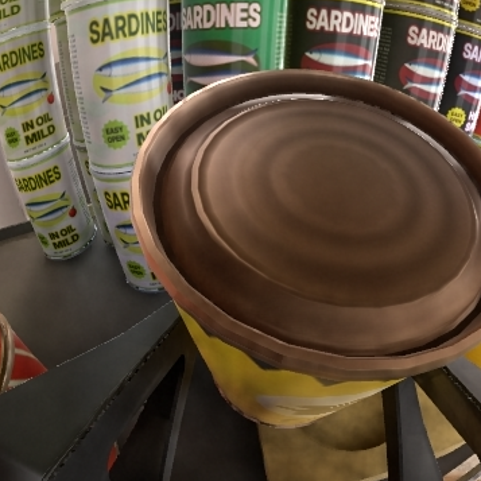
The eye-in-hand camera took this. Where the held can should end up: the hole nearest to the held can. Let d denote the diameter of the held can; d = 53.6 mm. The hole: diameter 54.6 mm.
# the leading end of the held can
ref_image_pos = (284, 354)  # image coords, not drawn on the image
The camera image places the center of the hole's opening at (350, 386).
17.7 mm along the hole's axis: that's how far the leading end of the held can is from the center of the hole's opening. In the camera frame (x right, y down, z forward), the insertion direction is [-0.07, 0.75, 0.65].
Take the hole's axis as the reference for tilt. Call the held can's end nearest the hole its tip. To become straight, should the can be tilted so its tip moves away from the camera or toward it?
It should be tilted so its tip moves toward the camera.

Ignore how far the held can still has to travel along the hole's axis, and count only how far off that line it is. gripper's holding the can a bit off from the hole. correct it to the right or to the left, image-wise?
to the right

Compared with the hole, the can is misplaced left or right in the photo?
Left

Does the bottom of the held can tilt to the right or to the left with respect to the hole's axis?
left
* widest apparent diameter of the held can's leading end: 148 px
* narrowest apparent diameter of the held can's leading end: 139 px
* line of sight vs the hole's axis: 28°
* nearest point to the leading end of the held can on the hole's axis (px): (360, 366)
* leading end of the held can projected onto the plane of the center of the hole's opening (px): (283, 376)
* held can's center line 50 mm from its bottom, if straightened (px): (293, 247)
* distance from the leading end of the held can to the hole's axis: 27.6 mm
